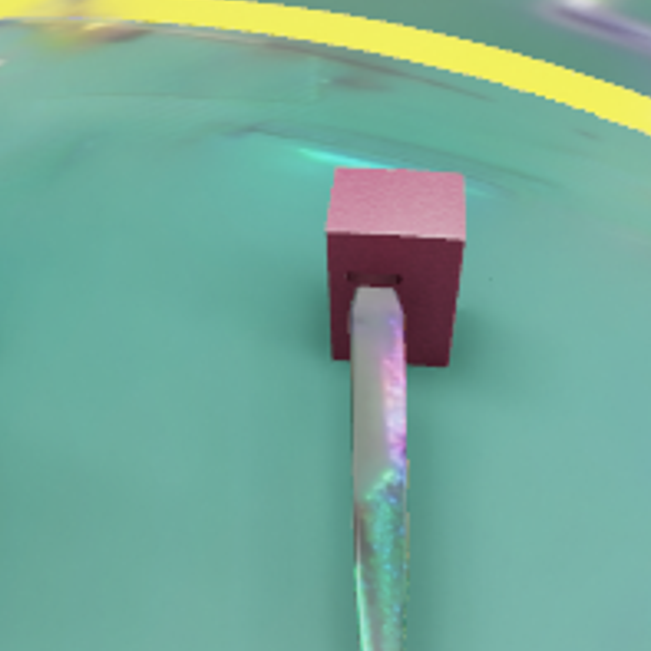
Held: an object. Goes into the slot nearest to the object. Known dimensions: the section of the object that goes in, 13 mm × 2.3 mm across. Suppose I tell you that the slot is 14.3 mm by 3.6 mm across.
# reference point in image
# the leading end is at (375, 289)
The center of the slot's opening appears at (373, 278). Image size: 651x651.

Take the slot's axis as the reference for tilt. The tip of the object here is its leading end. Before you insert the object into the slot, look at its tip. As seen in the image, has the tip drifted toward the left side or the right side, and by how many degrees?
The left side, 5 degrees

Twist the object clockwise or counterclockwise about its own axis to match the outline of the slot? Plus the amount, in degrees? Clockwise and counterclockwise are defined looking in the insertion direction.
counterclockwise, 7 deg

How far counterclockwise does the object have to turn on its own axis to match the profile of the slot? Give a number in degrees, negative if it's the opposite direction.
7

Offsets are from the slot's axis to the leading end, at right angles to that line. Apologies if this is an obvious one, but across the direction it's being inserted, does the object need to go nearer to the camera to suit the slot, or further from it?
further

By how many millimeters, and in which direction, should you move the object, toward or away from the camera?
2.2 mm away from the camera

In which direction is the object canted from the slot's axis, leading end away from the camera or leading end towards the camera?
towards

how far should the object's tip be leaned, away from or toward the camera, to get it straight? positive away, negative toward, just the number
+4°
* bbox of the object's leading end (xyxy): [354, 285, 396, 293]
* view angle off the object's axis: 47 deg
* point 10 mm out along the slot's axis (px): (370, 304)
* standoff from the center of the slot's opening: 6.7 mm
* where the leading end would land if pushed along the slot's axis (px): (377, 272)
